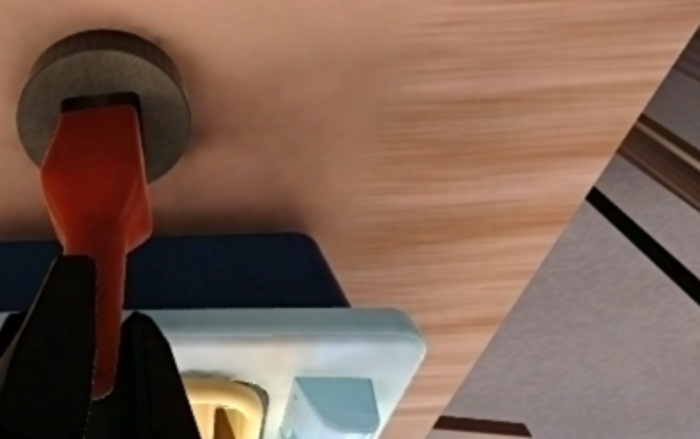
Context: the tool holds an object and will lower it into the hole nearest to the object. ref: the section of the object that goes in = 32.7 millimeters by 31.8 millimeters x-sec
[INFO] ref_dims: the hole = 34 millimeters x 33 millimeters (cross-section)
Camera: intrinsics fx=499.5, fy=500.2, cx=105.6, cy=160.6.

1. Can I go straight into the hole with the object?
No. Swing the object's back end 4° farther from the camera, pivoting on its leading end. Roll it 2° clockwise, as seen from its back end. Then push it straight in.
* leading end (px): (102, 141)
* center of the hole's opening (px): (103, 129)
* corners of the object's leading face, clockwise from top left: (55, 111), (135, 101), (145, 170), (71, 178)
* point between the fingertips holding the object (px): (85, 320)
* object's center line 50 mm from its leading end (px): (96, 223)
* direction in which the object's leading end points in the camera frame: [0.03, -0.56, 0.83]
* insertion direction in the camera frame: [0.04, -0.61, 0.79]
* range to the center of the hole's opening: 21.0 cm
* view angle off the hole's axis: 34°
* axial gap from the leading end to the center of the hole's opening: 8.6 mm
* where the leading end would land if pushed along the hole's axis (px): (103, 129)
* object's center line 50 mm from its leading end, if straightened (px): (95, 230)
